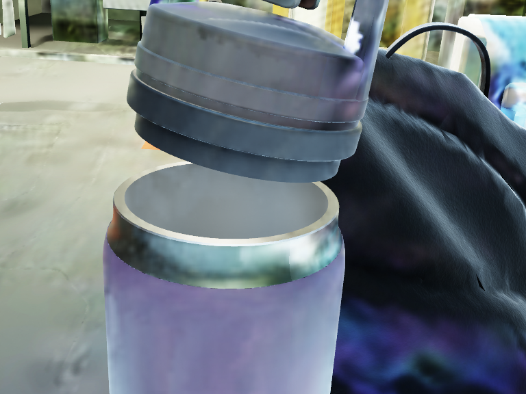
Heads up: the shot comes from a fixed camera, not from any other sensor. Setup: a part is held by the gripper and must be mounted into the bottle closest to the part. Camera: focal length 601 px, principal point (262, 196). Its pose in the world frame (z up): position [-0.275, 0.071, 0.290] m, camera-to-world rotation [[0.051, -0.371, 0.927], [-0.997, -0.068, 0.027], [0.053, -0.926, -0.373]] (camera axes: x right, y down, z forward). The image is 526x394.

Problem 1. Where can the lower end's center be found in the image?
(238, 144)
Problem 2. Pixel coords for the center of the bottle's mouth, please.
(227, 194)
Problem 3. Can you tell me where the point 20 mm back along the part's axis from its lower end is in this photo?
(251, 86)
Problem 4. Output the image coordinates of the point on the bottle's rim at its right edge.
(328, 198)
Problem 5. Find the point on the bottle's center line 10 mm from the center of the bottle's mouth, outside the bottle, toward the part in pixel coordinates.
(228, 167)
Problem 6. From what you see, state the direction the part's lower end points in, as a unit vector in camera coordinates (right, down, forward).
[-0.23, 0.92, 0.32]
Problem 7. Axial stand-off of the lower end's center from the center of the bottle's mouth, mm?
18.2 mm
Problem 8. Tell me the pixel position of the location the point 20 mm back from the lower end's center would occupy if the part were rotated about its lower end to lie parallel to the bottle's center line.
(240, 85)
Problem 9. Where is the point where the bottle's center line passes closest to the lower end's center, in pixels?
(229, 144)
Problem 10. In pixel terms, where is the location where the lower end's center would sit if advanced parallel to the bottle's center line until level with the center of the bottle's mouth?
(236, 194)
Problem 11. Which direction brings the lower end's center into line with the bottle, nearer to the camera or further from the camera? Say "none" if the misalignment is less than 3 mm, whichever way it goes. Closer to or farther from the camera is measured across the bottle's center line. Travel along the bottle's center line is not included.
none
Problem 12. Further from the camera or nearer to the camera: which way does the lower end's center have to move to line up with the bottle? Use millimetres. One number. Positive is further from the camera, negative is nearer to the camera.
-1.0
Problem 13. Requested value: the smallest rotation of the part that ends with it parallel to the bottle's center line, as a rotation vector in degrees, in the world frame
[-10, -3, 0]
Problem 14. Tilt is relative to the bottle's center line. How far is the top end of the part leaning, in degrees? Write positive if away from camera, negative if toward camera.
+2°
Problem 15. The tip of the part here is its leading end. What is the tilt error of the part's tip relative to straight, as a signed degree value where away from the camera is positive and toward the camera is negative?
-2°
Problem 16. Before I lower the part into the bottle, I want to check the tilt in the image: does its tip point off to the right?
No
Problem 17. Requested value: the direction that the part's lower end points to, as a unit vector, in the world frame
[-0.05, 0.17, -0.98]
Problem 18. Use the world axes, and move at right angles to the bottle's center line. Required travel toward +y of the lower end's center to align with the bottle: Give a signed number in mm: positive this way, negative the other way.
2.8
